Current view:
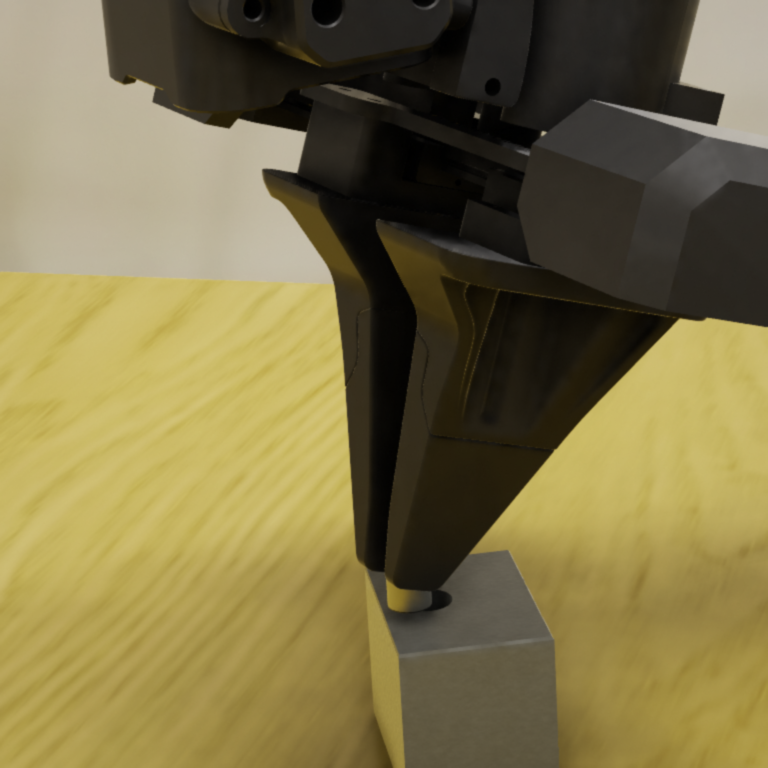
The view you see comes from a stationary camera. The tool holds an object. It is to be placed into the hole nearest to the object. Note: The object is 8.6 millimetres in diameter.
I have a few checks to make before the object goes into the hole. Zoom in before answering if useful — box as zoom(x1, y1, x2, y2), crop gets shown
zoom(320, 520, 480, 680)
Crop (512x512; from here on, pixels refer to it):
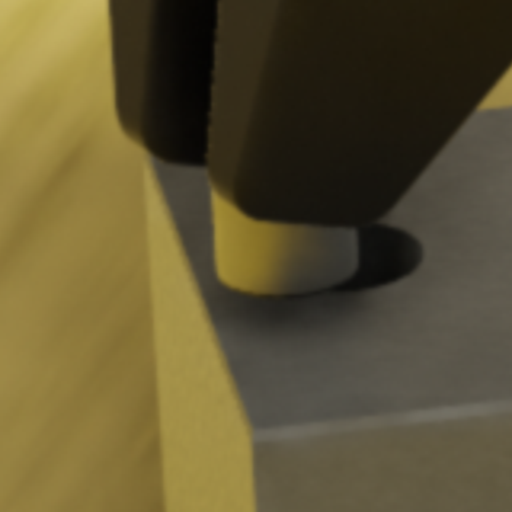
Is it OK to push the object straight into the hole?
Not yet. Shift the object 3 mm right and 4 mm farther from the camera. Then push it straight in.
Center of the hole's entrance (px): [340, 256]
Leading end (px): [287, 272]
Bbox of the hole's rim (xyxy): [257, 221, 424, 292]
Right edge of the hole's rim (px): [424, 251]
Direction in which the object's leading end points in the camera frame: [0.05, 0.95, 0.32]
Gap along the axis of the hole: 1 mm
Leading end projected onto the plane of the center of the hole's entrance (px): [288, 288]
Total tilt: 1.5°
